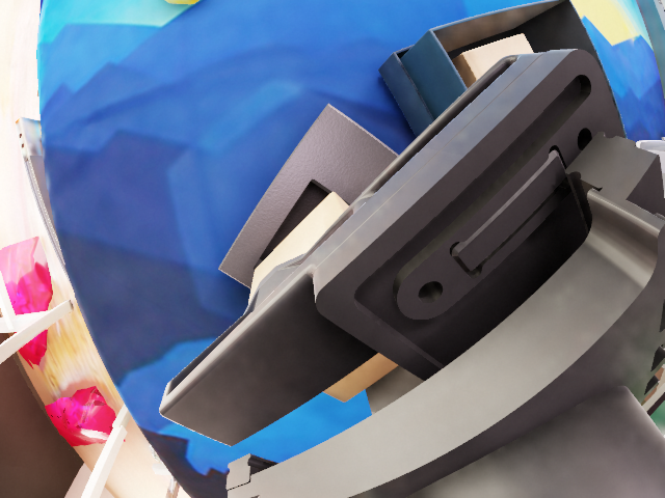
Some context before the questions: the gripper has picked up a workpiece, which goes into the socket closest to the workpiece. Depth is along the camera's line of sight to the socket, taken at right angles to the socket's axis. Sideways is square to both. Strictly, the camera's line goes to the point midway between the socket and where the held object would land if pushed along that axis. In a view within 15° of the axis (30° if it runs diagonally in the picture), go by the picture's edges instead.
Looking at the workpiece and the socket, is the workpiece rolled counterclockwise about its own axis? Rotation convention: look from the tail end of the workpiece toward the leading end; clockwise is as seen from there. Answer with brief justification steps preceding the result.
Across its leading end, its midline runs from [293, 299] to [371, 227]
Matched to the socket, that would run from [300, 303] to [365, 222]
So it's rolled about 9° clockwise
So: no
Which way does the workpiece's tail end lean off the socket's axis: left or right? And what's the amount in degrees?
left, 8°
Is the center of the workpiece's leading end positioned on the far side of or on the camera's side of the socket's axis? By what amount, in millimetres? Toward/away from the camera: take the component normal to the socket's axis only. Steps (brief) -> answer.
Leading end at [331, 265], socket at [325, 252]
Gap along the axis ≈ 13.8 mm
Pushed straight in, it lands at [327, 259]
Its miss has a component of 6.8 px away from the camera
Scale that way ≈ 1.65 px/mm
Offset = 6.8 / 1.65 = 4.1 mm
So: far side, 4.1 mm
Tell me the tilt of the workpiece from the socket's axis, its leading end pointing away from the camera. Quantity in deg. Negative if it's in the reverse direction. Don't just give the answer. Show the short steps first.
If it were straight, the workpiece would be seen about 17° from end-on
It's seen about 29° from end-on
Its tail end leans 29 - 17 = 12° away from the camera, so its leading end points towards the camera
So: -12
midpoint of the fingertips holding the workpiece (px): [320, 310]
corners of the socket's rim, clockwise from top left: [312, 178], [396, 236], [337, 319], [252, 269]
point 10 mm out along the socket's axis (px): [328, 256]
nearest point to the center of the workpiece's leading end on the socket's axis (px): [329, 258]
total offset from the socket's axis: 4.3 mm
